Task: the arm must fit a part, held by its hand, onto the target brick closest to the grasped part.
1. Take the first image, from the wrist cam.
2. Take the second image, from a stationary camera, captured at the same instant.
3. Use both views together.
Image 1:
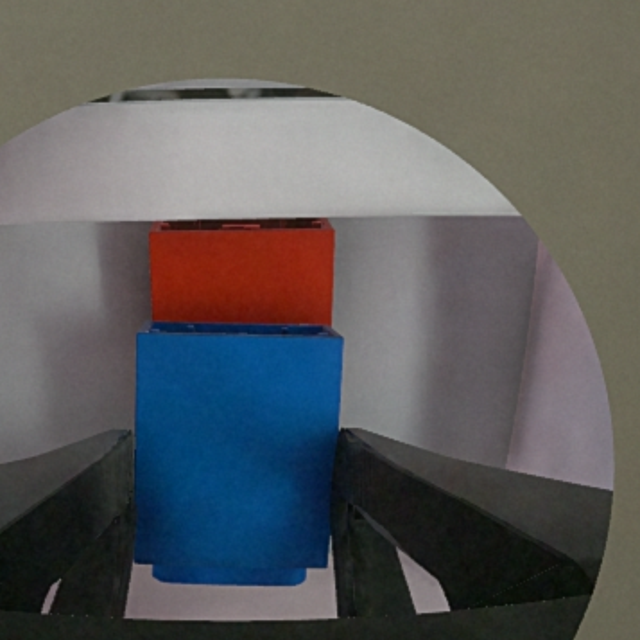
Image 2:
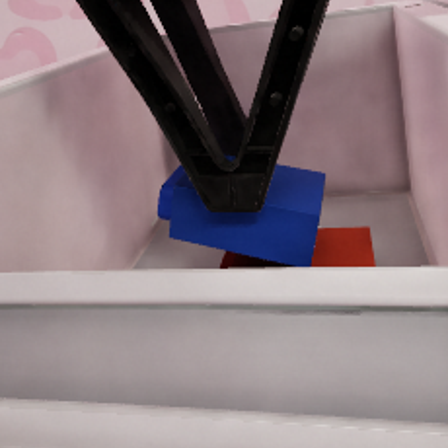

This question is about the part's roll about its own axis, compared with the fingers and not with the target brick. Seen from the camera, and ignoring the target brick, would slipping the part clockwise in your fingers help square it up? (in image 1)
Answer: No
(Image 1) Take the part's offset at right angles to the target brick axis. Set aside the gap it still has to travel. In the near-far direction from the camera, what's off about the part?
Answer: It's too far from the camera.
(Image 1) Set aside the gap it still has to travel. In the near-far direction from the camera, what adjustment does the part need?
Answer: Move it nearer the camera.
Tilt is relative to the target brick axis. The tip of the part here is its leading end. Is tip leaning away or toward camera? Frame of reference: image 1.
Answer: away
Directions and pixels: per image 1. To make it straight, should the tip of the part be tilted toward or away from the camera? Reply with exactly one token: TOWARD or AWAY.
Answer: TOWARD
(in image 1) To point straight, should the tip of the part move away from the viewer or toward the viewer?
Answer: toward
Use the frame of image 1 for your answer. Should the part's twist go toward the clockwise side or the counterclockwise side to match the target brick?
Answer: counterclockwise
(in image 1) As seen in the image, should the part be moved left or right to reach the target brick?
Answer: Right
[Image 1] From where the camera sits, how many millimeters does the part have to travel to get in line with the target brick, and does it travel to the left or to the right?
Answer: 2.3 mm, to the right
